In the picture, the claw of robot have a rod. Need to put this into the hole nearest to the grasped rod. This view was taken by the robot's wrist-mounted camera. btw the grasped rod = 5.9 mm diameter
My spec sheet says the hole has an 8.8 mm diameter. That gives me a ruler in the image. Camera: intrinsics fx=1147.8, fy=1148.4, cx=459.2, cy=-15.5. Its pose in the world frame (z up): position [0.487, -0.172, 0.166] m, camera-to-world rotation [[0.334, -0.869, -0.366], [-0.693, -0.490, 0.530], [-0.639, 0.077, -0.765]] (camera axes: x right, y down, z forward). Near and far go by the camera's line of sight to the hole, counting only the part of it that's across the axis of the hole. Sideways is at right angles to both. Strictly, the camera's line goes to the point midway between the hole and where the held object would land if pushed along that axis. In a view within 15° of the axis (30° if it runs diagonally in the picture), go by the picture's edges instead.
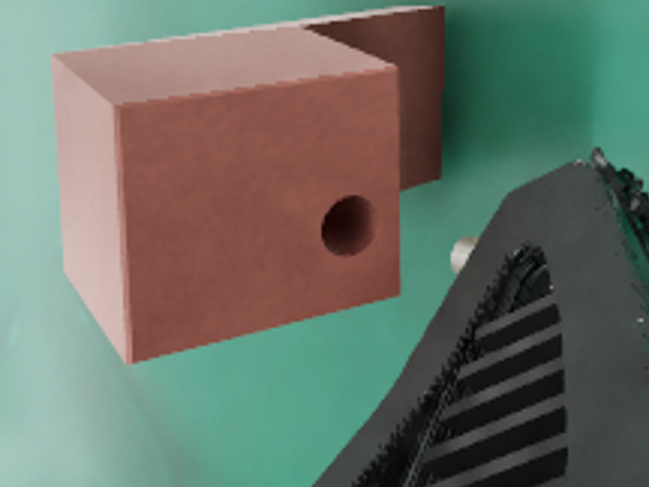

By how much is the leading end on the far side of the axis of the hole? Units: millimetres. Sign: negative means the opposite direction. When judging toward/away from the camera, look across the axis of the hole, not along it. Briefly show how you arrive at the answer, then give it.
Leading end at (466, 256), hole at (350, 226)
Gap along the axis ≈ 8.1 mm
Pushed straight in, it lands at (437, 238)
Its miss has a component of 80.2 px to the far side
Scale that way ≈ 5.77 px/mm
Offset = 80.2 / 5.77 = 13.9 mm
Final answer: 13.9

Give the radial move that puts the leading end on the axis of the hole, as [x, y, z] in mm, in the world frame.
[1.9, 5.9, 13.6]

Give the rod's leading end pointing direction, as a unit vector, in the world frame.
[-0.52, 0.80, -0.30]

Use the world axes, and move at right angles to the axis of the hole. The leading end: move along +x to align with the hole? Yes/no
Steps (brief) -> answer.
Move toward the bottom of the picture ≈ 5.4 mm, along [-0.81, -0.13, 0.57]
Move to the far side ≈ -13.9 mm, along [-0.45, -0.47, -0.76]
x: 5.4 × -0.81 + -13.9 × -0.45 = 1.9 mm
Final answer: yes
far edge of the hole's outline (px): (372, 240)
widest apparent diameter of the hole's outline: 65 px
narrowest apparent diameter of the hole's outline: 53 px
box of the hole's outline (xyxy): [321, 195, 378, 257]
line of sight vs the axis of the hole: 32°
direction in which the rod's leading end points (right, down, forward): [-0.53, 0.04, 0.85]
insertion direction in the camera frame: [-0.52, -0.13, 0.84]
